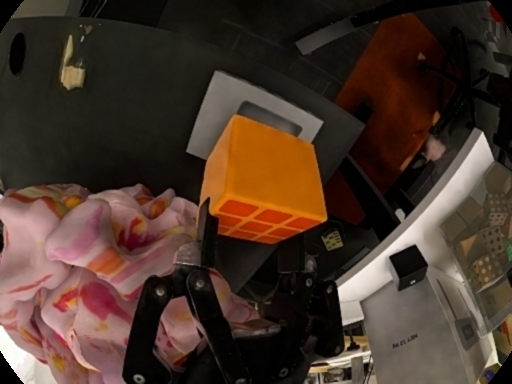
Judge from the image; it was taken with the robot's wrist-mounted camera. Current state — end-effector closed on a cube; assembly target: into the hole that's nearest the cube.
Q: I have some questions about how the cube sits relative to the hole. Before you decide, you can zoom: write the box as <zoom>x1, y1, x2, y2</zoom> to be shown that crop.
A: <zoom>180, 30, 430, 280</zoom>
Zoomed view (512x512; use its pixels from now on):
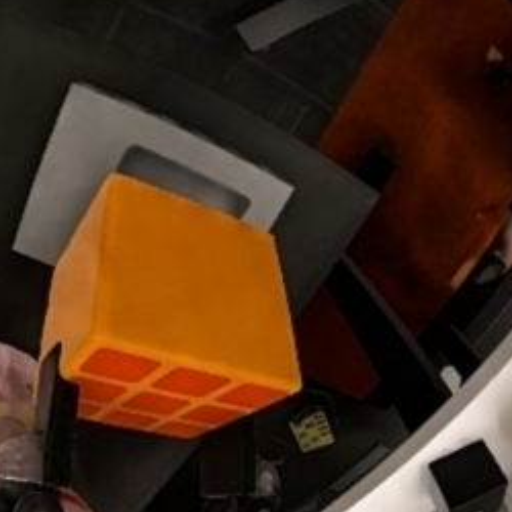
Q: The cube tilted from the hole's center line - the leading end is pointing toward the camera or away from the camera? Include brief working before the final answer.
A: Leading end at (156, 249)
50 mm back along its center line: (146, 384)
If it were straight, that would be at (149, 329)
The difference has a component of 67.1 px away from the camera
At about 3.05 px/mm, that's 67.1 / 3.05 = 22.0 mm
Its rear end leans asin(22.0 / 50) = 26° that way, so its leading end points toward the camera
=> Toward
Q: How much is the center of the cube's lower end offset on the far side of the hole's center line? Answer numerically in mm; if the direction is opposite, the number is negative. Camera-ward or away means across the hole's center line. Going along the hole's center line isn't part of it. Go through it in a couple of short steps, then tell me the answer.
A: Leading end at (156, 249), hole at (160, 224)
Gap along the axis ≈ 43.2 mm
Pushed straight in, it lands at (160, 212)
Its miss has a component of 12.2 px toward the camera
Scale that way ≈ 2.14 px/mm
Offset = 12.2 / 2.14 = 5.7 mm
=> -5.7
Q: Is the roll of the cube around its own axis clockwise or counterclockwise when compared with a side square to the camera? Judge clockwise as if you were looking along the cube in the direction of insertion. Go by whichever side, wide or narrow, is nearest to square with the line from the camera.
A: Clockwise
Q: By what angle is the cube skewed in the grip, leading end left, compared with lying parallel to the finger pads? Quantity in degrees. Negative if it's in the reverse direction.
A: -5
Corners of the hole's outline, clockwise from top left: (122, 137), (252, 199), (193, 301), (74, 250)
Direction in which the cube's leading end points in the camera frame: [0.06, -0.86, 0.50]
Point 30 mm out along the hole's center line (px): (158, 250)
